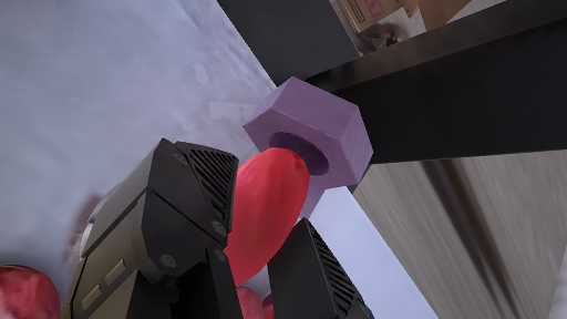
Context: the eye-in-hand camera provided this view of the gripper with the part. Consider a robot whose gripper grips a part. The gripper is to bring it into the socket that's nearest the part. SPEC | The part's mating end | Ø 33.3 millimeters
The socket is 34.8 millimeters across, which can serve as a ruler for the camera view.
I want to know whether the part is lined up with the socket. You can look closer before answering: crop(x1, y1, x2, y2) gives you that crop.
crop(200, 70, 400, 270)
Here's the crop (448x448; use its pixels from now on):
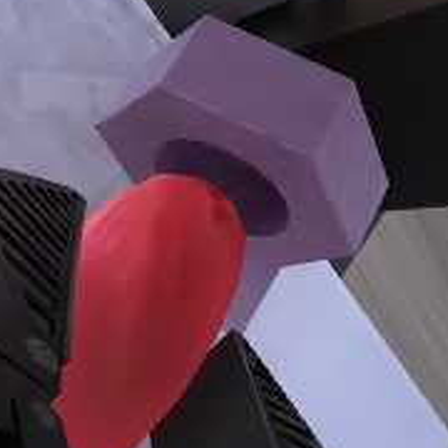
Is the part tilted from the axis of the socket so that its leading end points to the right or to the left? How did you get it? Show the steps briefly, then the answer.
Leading end at (214, 191)
50 mm back along its center line: (68, 383)
If it were straight, that would be at (92, 395)
The difference has a component of 27.5 px to the left
At about 5.18 px/mm, that's 27.5 / 5.18 = 5.3 mm
Its tail end leans asin(5.3 / 50) = 6° that way, so its leading end points to the right
So: Right
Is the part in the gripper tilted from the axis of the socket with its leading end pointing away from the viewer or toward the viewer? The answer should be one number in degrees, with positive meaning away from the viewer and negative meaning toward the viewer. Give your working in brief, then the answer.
If it were straight, the part would be seen about 63° from end-on
It's seen about 76° from end-on
Its tail end leans 76 - 63 = 13° away from the viewer, so its leading end points toward the viewer
So: -13
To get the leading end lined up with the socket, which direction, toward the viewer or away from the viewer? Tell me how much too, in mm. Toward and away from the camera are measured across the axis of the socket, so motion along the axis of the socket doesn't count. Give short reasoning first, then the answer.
Leading end at (214, 191), socket at (219, 190)
Gap along the axis ≈ 5.8 mm
Pushed straight in, it lands at (226, 170)
Its miss has a component of 20.2 px toward the viewer
Scale that way ≈ 2.12 px/mm
Offset = 20.2 / 2.12 = 9.5 mm
So: 9.5 mm away
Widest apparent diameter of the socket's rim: 152 px
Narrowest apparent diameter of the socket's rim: 70 px
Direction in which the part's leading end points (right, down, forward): [0.59, -0.78, 0.22]
